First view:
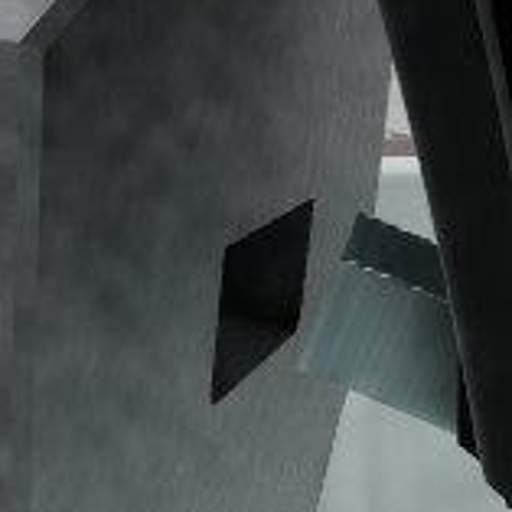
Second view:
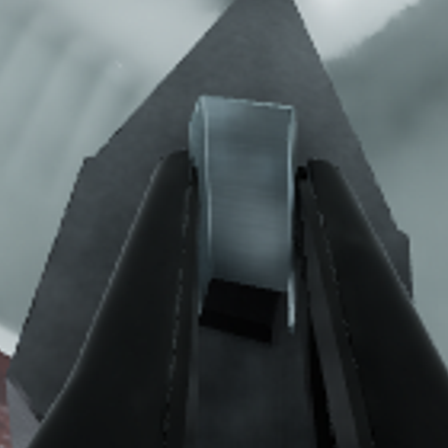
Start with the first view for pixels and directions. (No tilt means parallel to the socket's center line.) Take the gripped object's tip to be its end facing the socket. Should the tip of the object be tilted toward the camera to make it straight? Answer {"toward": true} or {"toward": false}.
{"toward": false}
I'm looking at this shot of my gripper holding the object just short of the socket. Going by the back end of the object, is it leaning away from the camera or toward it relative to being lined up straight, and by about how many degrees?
Away from the camera, 13°
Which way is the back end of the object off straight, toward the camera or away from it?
Away from the camera, by 13°.
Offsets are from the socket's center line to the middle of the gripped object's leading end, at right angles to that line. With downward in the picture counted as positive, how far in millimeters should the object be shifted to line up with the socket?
+1.3 mm
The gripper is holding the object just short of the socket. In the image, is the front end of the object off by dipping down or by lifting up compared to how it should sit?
up
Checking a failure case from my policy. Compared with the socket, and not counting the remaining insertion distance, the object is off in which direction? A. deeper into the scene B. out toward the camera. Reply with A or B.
B
